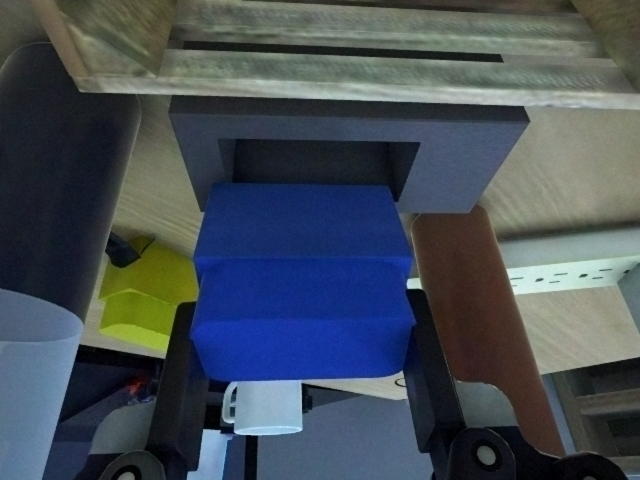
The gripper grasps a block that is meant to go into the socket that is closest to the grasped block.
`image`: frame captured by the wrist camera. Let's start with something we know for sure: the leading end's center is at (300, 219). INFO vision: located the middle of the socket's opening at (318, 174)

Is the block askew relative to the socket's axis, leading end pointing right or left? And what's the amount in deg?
Left, 1.4°
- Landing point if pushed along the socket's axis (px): (300, 207)
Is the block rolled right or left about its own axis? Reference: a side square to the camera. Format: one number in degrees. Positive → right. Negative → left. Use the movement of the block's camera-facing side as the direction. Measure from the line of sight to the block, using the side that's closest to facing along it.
3.8
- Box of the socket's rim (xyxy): [217, 138, 421, 202]
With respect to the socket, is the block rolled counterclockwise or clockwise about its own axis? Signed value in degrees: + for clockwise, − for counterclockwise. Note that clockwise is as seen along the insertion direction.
0.7
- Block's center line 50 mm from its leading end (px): (305, 327)
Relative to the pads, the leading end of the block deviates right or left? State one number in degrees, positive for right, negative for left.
-0.5
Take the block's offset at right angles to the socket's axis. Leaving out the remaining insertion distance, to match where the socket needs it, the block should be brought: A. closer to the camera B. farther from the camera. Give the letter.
A
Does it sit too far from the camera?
Yes.
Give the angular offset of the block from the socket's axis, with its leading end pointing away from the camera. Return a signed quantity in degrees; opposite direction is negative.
18.1
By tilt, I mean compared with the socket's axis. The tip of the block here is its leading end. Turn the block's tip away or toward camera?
toward
